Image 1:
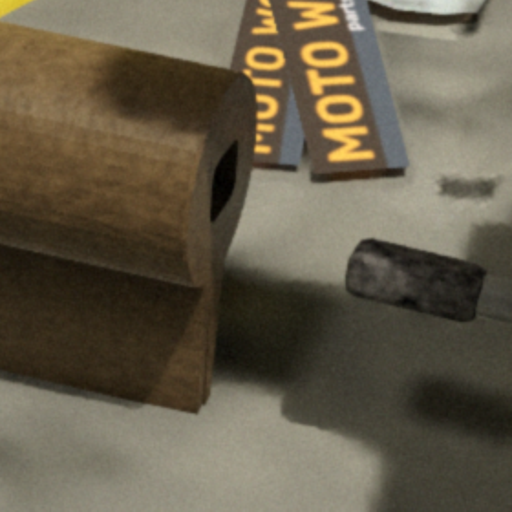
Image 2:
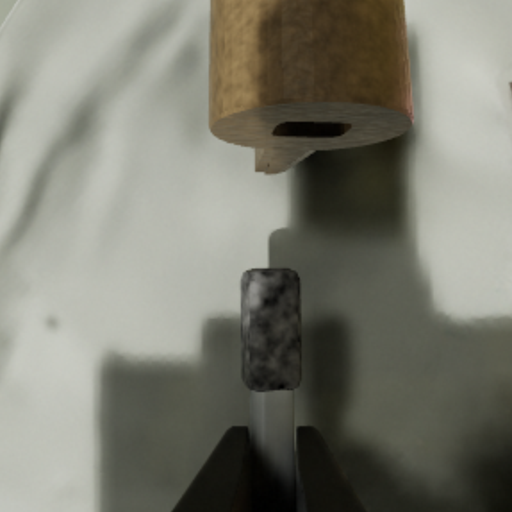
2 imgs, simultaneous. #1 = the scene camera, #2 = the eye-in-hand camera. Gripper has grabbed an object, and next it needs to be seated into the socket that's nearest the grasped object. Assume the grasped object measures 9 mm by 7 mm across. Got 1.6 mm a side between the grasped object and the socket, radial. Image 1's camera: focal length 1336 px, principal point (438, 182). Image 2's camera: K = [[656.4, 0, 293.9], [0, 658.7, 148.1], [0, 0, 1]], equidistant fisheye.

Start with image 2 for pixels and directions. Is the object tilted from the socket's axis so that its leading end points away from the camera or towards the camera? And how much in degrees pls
towards, 0.6°

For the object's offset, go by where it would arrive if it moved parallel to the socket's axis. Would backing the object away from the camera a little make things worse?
Yes

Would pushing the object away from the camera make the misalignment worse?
Yes

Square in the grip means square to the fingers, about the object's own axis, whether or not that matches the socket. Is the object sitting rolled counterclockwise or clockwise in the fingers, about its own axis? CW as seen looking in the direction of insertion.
clockwise

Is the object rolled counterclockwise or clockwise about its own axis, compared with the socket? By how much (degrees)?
clockwise, 8.9°
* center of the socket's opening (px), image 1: (224, 180)
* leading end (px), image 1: (350, 263)
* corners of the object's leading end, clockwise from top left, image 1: (360, 233), (353, 273), (340, 295), (347, 253)
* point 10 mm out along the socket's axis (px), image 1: (288, 194)
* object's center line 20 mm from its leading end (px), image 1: (482, 295)
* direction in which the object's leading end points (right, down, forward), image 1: [-0.97, -0.22, 0.09]
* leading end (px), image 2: (269, 268)
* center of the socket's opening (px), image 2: (311, 129)
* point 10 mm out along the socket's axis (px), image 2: (313, 191)
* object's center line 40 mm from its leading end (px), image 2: (273, 505)
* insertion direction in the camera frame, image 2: [-0.03, -0.98, 0.21]
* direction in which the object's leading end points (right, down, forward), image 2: [-0.02, -0.98, 0.20]
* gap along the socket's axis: 21.8 mm
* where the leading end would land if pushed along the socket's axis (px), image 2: (267, 136)
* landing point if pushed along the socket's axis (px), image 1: (208, 232)

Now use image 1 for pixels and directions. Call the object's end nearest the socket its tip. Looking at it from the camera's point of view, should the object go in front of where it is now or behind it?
behind

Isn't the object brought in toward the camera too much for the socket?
Yes
